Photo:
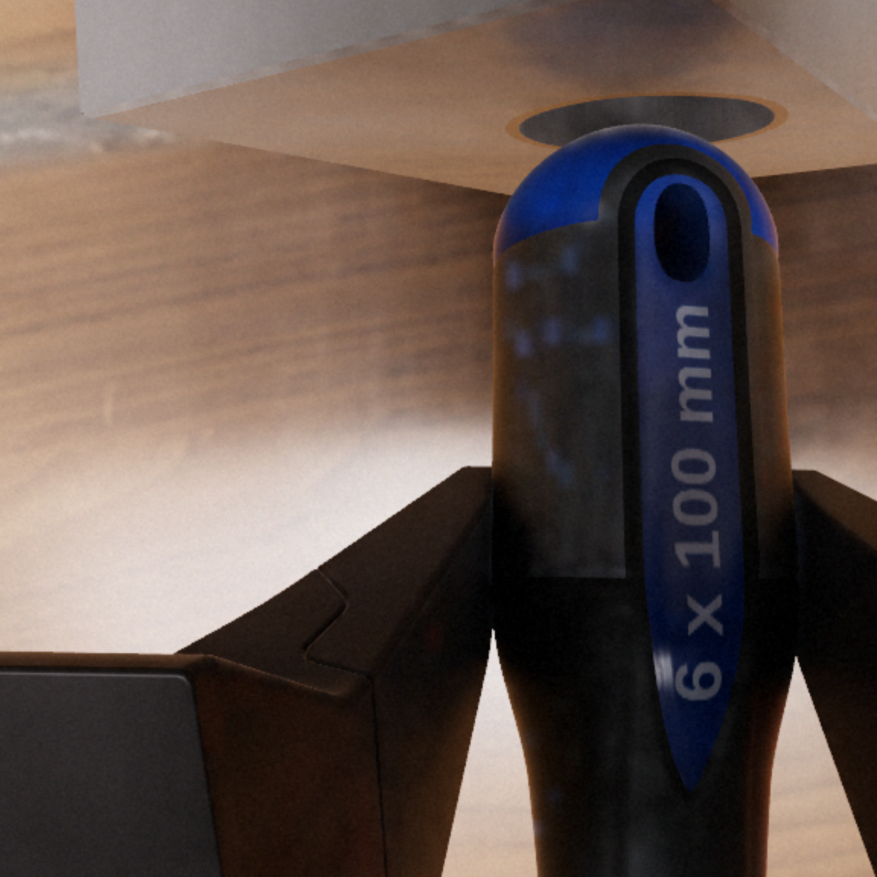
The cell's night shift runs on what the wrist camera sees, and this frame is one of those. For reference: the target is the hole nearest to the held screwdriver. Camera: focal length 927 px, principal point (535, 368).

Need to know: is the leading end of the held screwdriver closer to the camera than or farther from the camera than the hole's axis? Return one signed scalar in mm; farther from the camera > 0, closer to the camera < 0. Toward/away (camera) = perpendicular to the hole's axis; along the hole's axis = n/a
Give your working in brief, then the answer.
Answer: Leading end at (631, 148), hole at (645, 126)
Gap along the axis ≈ 5.3 mm
Pushed straight in, it lands at (630, 105)
Its miss has a component of 21.1 px closer to the camera
Scale that way ≈ 1.67 px/mm
Offset = 21.1 / 1.67 = 12.6 mm
Answer: -12.6
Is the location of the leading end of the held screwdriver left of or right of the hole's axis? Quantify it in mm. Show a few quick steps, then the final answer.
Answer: Leading end at (631, 148), hole at (645, 126)
Gap along the axis ≈ 5.3 mm
Pushed straight in, it lands at (630, 105)
Its miss has a component of 14.3 px left
Scale that way ≈ 7.68 px/mm
Offset = 14.3 / 7.68 = 1.9 mm
Answer: Left, 1.9 mm
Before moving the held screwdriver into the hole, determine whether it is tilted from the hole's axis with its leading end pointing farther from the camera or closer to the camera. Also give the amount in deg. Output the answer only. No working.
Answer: Farther, 16°
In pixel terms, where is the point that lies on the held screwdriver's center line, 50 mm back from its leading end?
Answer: (641, 557)
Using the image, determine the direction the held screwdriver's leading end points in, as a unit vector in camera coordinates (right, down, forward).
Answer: [0.00, -0.97, 0.24]
